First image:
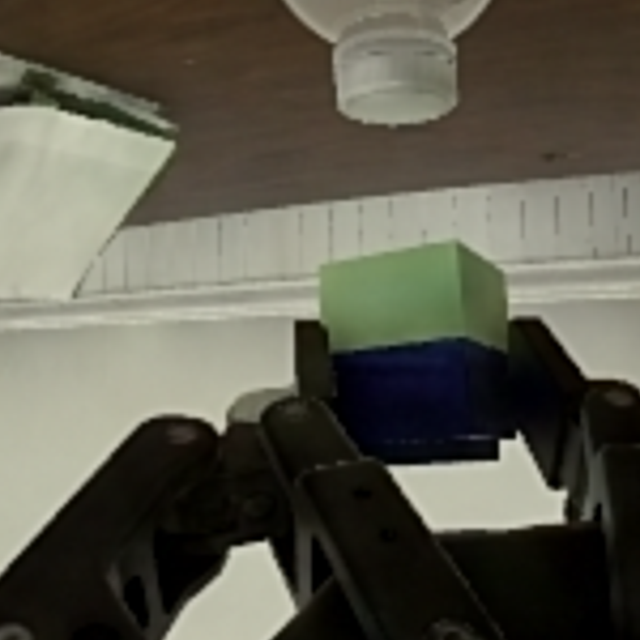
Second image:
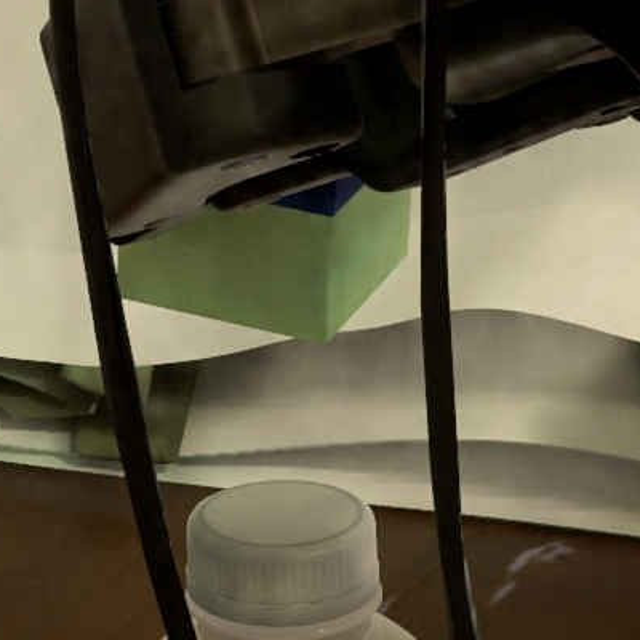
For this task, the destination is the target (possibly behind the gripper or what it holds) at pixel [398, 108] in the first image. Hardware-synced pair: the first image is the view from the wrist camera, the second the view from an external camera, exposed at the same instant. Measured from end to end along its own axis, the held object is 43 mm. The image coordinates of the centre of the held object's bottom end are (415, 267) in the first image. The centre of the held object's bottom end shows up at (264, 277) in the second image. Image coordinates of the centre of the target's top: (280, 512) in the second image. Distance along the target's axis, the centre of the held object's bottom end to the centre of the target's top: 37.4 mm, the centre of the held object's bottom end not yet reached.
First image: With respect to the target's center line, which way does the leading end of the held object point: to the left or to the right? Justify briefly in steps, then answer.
Leading end at (415, 267)
30 mm back along its center line: (423, 403)
If it were straight, that would be at (419, 404)
The difference has a component of 3.8 px to the right
At about 4.6 px/mm, that's 3.8 / 4.6 = 0.8 mm
Its tail end leans asin(0.8 / 30) = 2° that way, so its leading end points to the left
Answer: Left
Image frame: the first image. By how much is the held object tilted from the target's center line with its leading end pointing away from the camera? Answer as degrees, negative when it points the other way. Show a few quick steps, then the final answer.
If it were straight, the held object would be seen about 83° from end-on
It's seen about 76° from end-on
Its tail end leans 83 - 76 = 7° nearer to the camera, so its leading end points further from the camera
Answer: 7
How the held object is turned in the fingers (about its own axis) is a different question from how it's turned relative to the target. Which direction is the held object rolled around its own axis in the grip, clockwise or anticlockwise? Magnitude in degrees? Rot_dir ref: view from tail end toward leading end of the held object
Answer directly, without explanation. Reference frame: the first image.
33 degrees anticlockwise
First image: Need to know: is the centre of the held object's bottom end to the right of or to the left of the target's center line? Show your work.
Leading end at (415, 267), target at (398, 108)
Gap along the axis ≈ 37.4 mm
Pushed straight on, it lands at (407, 107)
Its miss has a component of 9.1 px to the right
Scale that way ≈ 4.34 px/mm
Offset = 9.1 / 4.34 = 2.1 mm
Answer: Right
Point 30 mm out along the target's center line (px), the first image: (404, 235)
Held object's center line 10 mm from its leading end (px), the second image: (267, 213)
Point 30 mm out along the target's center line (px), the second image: (275, 321)
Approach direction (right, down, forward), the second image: [0.04, 0.94, 0.34]
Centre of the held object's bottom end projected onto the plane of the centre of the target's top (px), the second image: (271, 517)
